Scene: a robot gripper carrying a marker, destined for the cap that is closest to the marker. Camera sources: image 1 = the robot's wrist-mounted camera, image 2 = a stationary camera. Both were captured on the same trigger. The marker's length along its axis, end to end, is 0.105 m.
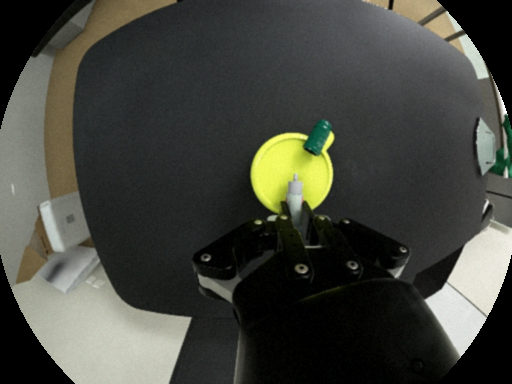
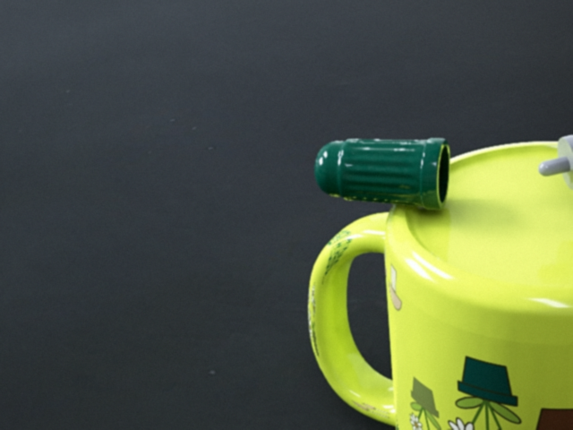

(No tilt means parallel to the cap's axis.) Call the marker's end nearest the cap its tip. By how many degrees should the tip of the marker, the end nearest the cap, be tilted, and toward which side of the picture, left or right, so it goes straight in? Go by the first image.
27° to the right
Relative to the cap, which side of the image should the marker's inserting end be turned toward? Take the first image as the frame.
Right
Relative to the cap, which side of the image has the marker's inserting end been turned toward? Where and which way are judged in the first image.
Left
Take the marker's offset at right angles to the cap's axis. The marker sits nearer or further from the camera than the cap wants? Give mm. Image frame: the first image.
Nearer, 4.6 mm.
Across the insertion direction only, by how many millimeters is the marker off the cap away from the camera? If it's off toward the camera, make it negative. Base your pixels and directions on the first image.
-4.6 mm
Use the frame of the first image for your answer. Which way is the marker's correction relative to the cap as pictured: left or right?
Right
